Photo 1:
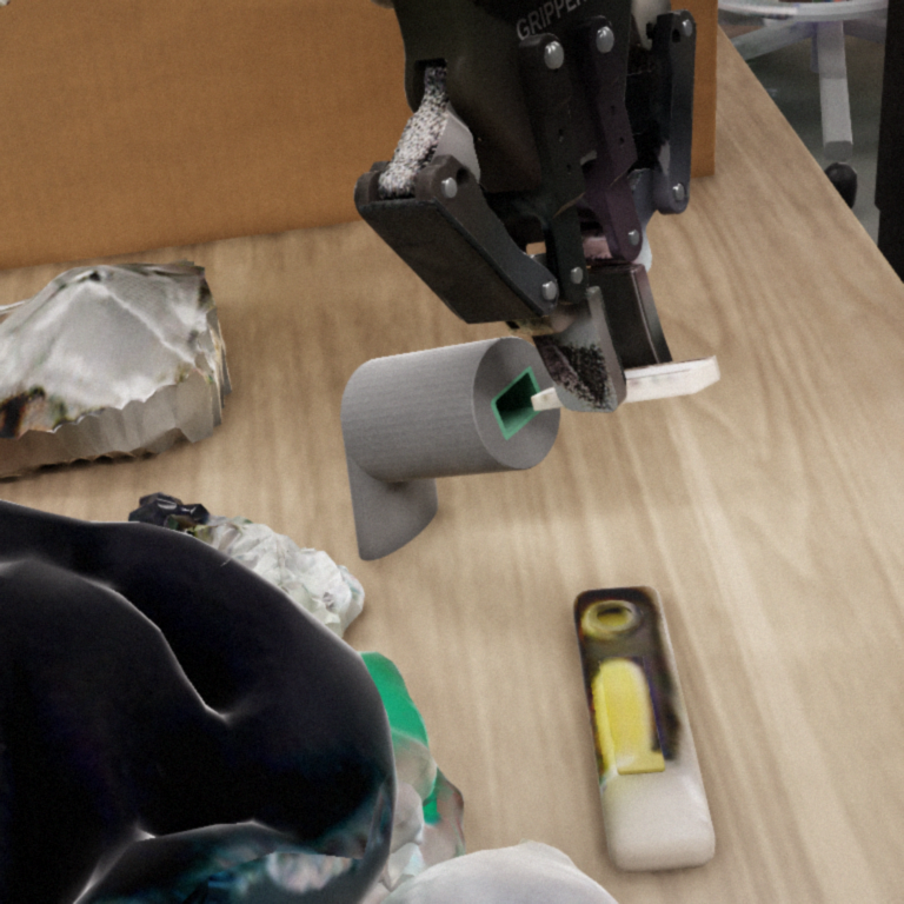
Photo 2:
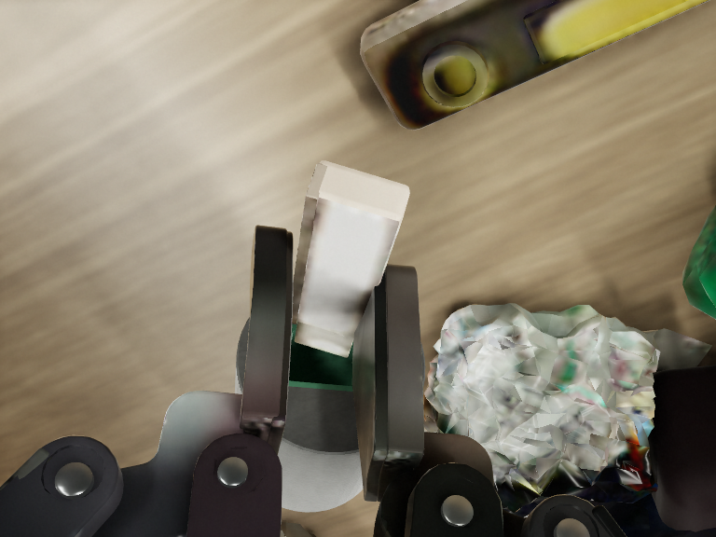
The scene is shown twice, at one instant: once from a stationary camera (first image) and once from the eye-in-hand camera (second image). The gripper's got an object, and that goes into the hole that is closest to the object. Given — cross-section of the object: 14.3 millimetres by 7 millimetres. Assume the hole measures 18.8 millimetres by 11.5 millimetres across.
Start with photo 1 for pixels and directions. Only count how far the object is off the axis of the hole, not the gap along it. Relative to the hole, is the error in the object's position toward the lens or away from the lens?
Away from the lens
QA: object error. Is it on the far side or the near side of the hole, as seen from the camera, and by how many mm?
Far side, 3 mm
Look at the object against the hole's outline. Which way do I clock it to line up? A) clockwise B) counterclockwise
B
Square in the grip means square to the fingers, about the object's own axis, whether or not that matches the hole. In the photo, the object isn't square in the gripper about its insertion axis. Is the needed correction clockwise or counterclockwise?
Counterclockwise
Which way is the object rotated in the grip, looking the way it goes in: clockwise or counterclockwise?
clockwise
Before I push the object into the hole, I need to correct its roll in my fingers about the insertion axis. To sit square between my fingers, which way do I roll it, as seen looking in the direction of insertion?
Counterclockwise
